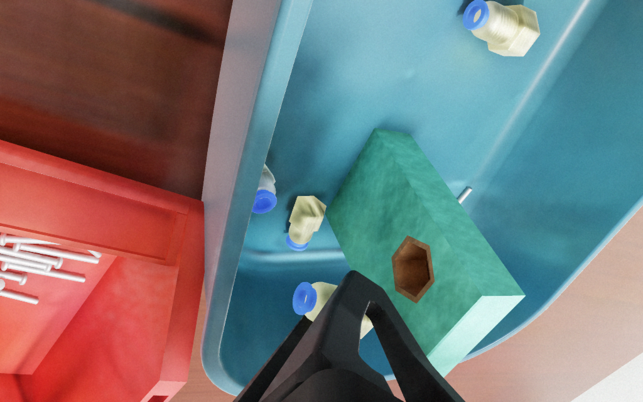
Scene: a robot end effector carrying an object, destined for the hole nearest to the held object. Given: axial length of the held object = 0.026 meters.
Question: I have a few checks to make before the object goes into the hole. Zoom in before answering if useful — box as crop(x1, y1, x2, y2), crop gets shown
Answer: crop(250, 132, 520, 402)
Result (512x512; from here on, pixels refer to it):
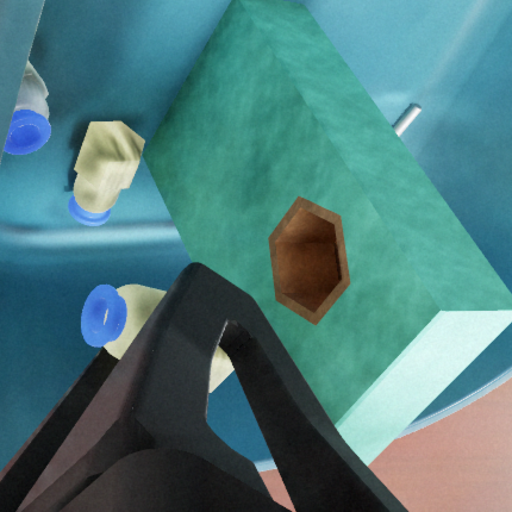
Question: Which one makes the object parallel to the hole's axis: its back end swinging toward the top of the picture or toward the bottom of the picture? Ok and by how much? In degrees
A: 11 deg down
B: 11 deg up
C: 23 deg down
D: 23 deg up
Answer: A
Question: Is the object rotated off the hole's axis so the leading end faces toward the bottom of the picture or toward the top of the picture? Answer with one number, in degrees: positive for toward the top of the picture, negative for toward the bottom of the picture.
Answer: -11
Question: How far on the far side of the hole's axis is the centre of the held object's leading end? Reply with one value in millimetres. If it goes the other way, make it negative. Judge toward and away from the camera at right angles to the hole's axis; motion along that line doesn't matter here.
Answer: 4
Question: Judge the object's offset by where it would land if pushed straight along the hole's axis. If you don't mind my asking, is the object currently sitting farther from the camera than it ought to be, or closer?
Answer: farther
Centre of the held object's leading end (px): [215, 341]
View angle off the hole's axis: 49 deg
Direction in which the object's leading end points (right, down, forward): [0.81, 0.28, 0.51]
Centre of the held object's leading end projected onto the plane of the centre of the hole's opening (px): [297, 338]
